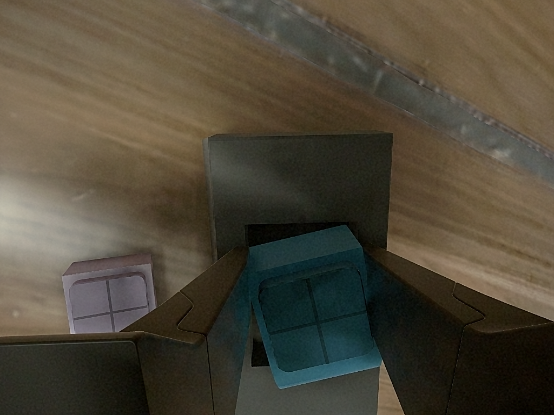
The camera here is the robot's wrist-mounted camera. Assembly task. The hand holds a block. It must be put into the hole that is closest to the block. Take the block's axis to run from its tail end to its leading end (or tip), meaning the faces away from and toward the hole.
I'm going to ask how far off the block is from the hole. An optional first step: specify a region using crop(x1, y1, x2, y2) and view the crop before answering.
crop(180, 160, 430, 410)
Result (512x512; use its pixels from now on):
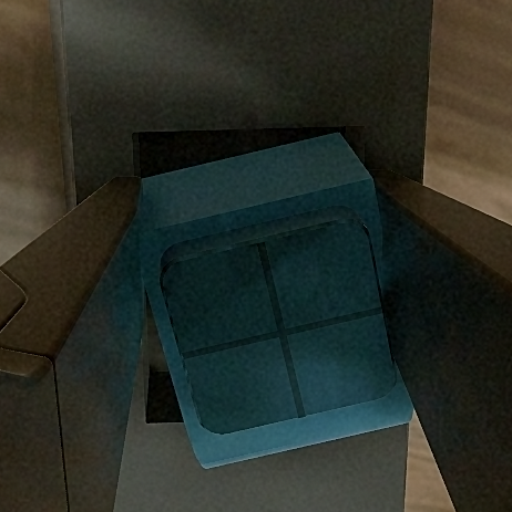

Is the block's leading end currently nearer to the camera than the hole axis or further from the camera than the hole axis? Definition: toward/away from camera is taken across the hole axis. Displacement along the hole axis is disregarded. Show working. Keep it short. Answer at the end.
Leading end at (269, 291), hole at (249, 282)
Gap along the axis ≈ 1.0 mm
Pushed straight in, it lands at (269, 288)
Its miss has a component of 9.7 px further from the camera
Scale that way ≈ 5.61 px/mm
Offset = 9.7 / 5.61 = 1.7 mm
Final answer: Further

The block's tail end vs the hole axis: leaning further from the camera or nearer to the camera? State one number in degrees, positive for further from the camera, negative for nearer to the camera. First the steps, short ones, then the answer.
If it were straight, the block would be seen about 30° from end-on
It's seen about 31° from end-on
Its tail end leans 31 - 30 = 1° further from the camera, so its leading end points nearer to the camera
Final answer: 1

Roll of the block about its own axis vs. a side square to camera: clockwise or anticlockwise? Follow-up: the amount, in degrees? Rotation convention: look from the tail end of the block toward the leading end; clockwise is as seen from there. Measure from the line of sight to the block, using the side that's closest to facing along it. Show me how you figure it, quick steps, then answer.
Across its leading end, its midline runs from (173, 314) to (366, 269)
Square to the camera, that would run from (174, 315) to (366, 267)
So it's rolled about 1° clockwise
Final answer: Clockwise, 1 degree

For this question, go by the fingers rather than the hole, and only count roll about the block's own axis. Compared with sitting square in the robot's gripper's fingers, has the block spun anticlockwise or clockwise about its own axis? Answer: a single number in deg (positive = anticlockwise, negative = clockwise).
12

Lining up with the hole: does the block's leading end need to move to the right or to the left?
Left

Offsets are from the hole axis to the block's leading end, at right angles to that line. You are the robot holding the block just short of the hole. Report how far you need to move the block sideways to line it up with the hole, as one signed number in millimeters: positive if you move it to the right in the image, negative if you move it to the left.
-2.8 mm

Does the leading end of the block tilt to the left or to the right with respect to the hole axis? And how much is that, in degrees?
Left, 1 degree

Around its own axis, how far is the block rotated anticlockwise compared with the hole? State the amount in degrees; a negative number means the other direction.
12

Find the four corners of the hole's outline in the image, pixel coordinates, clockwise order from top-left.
(132, 132), (365, 126), (355, 416), (145, 423)

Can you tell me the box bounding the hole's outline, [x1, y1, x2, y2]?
[132, 126, 365, 423]

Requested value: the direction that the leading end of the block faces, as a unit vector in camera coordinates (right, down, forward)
[-0.04, -0.26, 0.96]

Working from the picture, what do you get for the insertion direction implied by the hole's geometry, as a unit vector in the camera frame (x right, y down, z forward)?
[-0.02, -0.25, 0.97]

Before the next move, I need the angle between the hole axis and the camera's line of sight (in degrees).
29 degrees
